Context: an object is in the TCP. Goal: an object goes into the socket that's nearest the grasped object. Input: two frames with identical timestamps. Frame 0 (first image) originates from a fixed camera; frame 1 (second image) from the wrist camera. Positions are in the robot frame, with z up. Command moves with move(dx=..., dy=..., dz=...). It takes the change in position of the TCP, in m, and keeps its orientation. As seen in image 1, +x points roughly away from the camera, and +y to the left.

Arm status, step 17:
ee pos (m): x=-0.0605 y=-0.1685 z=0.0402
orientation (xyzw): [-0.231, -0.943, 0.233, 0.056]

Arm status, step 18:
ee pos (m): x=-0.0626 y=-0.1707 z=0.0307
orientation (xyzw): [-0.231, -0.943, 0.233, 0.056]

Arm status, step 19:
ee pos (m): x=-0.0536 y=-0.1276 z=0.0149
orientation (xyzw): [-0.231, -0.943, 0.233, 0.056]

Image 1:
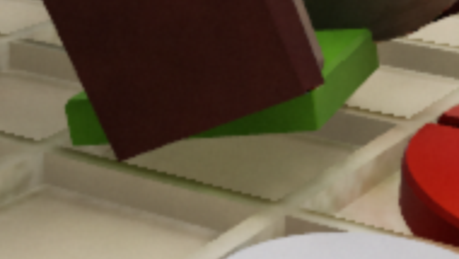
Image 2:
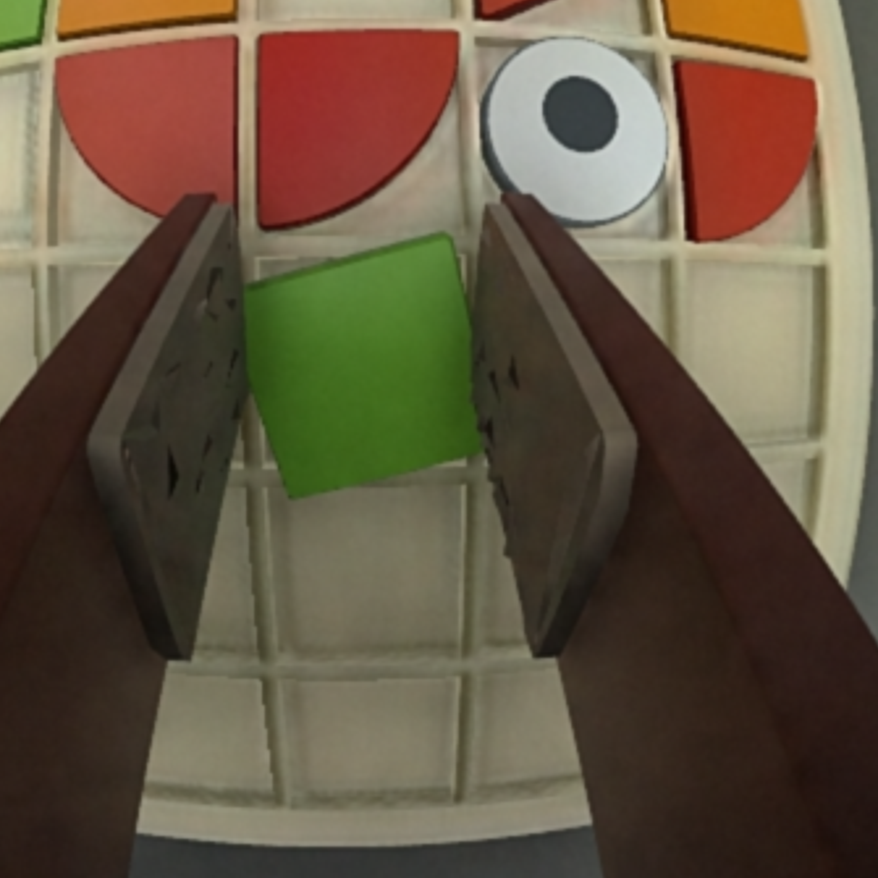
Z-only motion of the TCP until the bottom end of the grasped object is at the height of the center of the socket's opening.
move(dx=0.0000, dy=0.0000, dz=-0.0035)

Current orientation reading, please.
[-0.231, -0.943, 0.233, 0.056]

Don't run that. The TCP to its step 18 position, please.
move(dx=-0.0090, dy=-0.0431, dz=0.0158)

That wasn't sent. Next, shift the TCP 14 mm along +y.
move(dx=0.0000, dy=0.0140, dz=0.0000)
